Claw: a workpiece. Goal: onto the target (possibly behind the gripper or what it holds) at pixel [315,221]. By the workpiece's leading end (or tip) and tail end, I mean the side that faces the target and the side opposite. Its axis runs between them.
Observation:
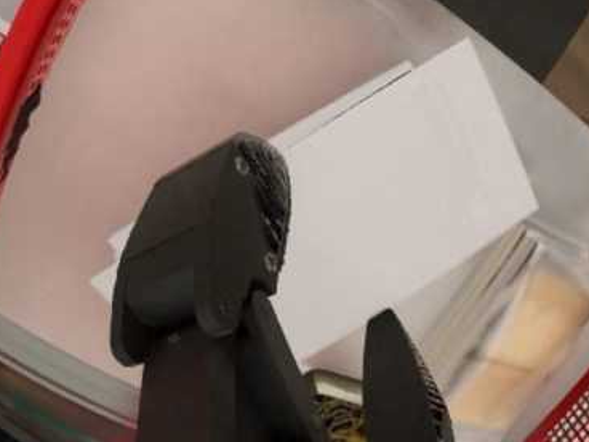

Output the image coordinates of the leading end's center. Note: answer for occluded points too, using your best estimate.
(327, 247)
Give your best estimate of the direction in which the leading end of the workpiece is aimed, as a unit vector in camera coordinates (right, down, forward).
[-0.28, -0.33, 0.90]
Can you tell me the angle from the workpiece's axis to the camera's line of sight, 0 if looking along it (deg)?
33°
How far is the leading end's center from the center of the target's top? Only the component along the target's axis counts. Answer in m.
0.041 m
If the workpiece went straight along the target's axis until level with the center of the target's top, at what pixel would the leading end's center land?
(313, 212)
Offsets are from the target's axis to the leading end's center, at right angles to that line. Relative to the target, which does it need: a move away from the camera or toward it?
away
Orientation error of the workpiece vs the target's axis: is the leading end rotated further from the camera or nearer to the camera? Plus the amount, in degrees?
nearer, 7°
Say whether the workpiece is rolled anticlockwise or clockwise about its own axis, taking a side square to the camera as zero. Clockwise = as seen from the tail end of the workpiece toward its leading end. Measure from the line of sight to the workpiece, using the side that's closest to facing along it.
anticlockwise
